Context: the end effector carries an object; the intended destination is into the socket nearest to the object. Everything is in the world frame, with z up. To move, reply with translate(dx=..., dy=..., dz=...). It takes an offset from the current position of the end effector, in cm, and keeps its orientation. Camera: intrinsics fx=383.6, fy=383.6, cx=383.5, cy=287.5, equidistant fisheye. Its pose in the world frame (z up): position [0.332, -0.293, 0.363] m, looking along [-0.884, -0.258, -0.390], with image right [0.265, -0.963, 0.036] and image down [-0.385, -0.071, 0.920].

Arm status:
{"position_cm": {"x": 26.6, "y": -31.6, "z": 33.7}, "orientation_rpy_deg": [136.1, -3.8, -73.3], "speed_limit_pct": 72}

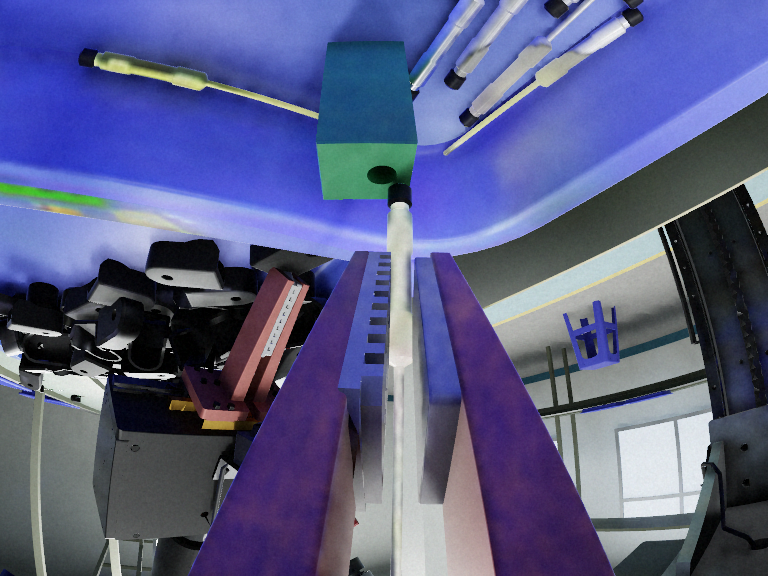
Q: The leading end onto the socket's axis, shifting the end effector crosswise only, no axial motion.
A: translate(dx=0.3, dy=0.5, dz=0.0)
